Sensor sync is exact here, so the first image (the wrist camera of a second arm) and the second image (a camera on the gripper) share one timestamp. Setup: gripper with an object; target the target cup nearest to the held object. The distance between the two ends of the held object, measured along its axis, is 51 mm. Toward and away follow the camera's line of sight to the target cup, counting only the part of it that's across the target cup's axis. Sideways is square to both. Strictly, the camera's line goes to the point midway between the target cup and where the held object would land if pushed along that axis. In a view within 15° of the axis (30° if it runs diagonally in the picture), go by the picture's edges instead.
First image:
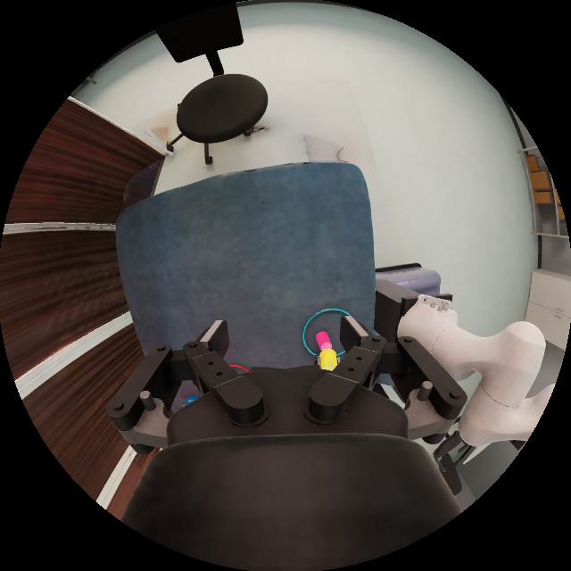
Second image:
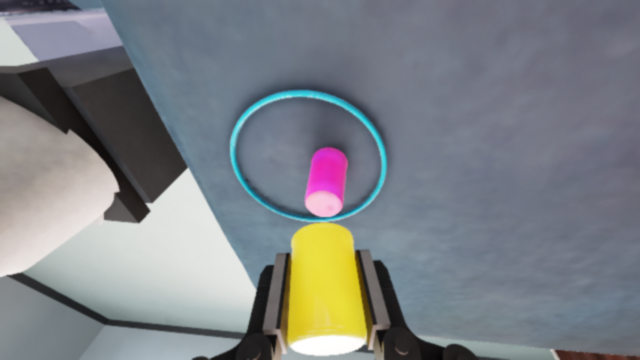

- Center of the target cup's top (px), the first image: x=326, y=347
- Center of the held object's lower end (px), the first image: x=327, y=355
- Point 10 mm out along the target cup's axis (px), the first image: x=327, y=349
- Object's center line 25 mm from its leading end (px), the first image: x=328, y=361
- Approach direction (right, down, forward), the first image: [-0.02, -0.21, 0.98]
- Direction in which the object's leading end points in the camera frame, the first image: [0.13, -0.22, 0.97]
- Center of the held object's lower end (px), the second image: x=322, y=242
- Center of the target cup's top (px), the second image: x=323, y=205
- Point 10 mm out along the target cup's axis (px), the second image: x=322, y=215
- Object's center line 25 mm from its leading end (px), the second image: x=324, y=283
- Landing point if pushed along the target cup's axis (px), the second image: x=327, y=203
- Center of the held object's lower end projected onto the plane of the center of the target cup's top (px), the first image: x=325, y=348
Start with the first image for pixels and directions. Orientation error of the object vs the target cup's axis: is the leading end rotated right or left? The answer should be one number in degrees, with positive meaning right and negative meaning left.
8
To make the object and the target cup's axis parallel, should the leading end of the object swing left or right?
Left
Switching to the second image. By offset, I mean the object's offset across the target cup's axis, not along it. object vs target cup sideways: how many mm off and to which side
2 mm, right
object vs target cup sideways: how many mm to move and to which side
2 mm, left
